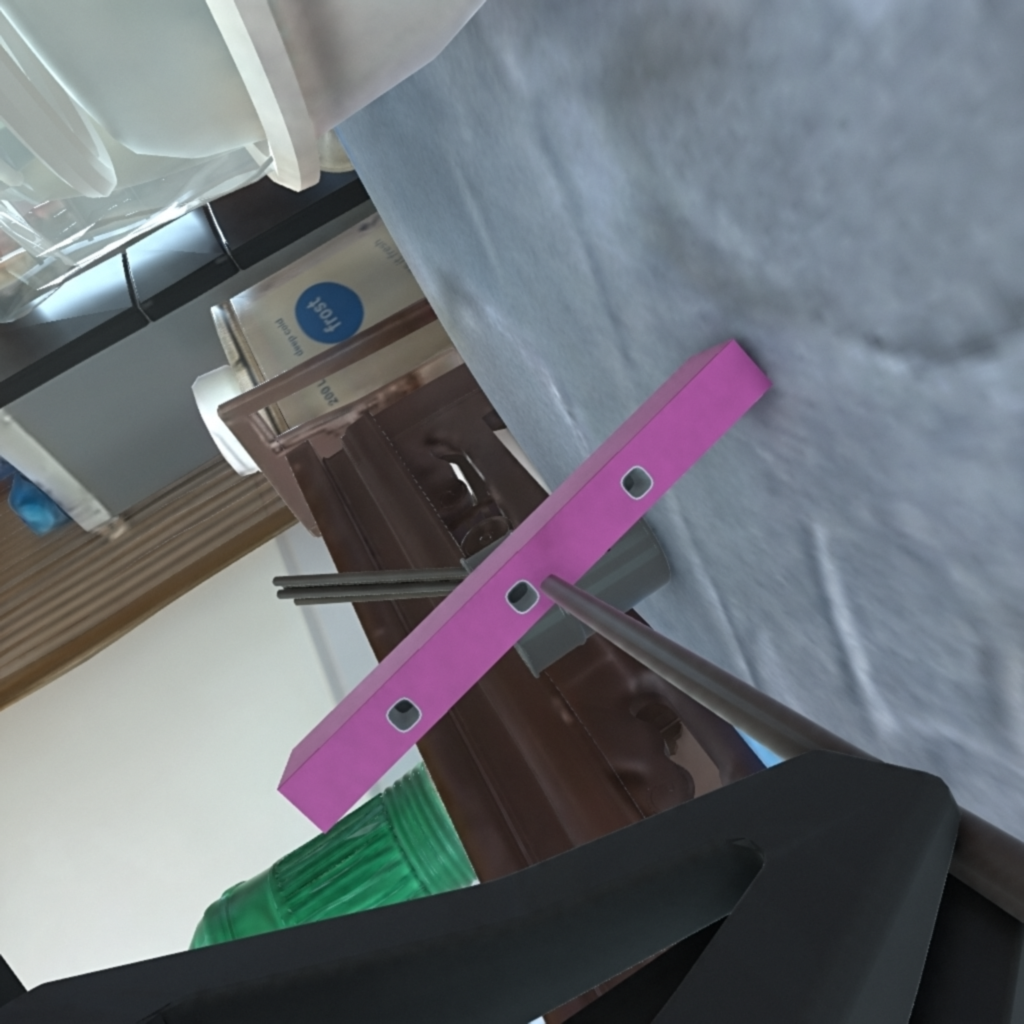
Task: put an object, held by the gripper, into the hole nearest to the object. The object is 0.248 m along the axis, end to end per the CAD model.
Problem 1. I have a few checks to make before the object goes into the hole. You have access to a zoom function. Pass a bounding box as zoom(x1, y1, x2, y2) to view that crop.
zoom(480, 520, 600, 640)
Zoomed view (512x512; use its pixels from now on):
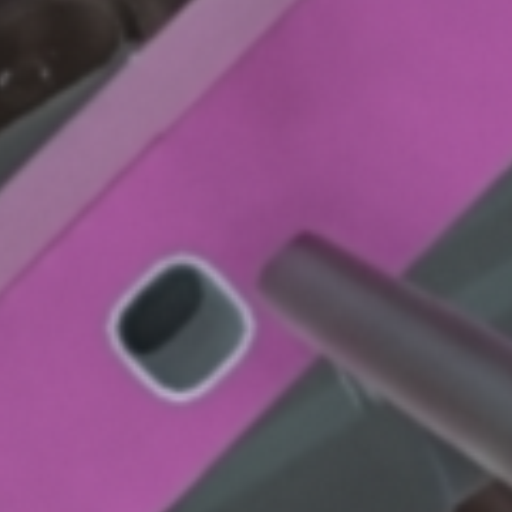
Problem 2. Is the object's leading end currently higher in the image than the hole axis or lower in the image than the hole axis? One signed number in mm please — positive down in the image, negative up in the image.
-4
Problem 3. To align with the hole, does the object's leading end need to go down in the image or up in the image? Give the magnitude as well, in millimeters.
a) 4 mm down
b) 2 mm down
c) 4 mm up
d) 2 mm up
a
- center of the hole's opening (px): (181, 327)
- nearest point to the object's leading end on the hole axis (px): (205, 349)
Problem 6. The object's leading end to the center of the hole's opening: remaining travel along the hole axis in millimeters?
Unclear when looking along the axis: roughly 0 to 19 mm. A side view would help.
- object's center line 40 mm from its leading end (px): (474, 389)
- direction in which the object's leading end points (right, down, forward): [-0.17, -0.04, 0.98]
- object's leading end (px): (303, 281)
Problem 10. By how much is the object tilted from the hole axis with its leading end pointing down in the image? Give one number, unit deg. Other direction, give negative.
0
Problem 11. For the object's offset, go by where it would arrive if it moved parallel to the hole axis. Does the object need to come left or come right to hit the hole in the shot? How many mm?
Left, 6 mm
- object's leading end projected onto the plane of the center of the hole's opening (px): (274, 263)
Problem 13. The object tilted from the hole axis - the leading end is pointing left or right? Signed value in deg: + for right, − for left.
-1
